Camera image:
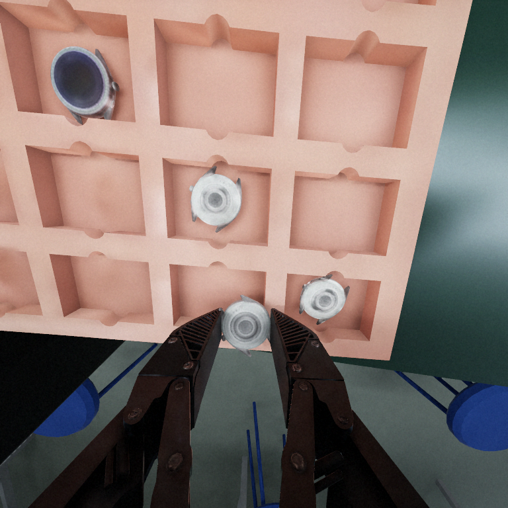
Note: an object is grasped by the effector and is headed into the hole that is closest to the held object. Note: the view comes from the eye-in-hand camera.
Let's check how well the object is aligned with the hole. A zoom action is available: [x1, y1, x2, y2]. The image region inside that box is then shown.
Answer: [140, 200, 380, 440]
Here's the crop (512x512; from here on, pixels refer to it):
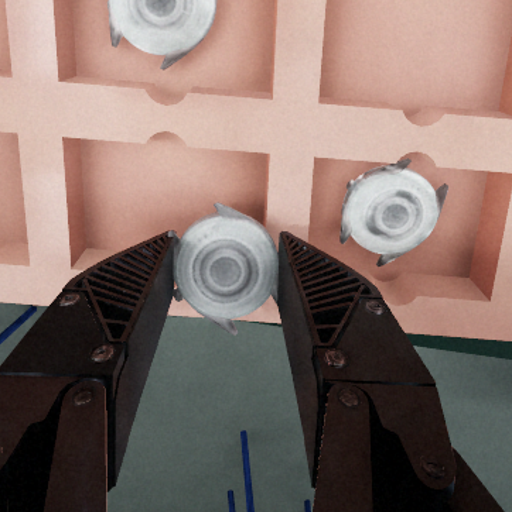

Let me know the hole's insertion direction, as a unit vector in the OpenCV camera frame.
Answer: [0.00, -0.23, 0.97]

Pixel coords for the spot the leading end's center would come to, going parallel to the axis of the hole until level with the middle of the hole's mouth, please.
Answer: (227, 248)

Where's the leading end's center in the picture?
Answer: (226, 259)

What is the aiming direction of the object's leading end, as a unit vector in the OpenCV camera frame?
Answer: [0.00, -0.05, 1.00]

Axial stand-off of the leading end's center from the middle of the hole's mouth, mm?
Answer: 8 mm

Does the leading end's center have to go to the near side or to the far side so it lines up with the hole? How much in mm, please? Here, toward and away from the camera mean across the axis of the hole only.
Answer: near side, 11 mm

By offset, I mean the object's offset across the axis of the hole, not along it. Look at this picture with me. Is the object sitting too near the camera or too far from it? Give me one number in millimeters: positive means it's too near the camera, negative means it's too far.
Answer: -11 mm

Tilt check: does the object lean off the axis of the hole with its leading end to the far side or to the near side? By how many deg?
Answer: far side, 10 degrees

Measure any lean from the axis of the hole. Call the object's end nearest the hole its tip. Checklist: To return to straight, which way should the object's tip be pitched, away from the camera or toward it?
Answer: The tip should be pitched 10° toward the camera.

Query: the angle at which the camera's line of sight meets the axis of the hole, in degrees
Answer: 30 degrees

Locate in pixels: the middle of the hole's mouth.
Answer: (167, 213)

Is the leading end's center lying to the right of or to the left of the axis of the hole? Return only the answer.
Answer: right

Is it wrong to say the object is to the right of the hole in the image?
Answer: No

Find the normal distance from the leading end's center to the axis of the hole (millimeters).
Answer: 30 mm
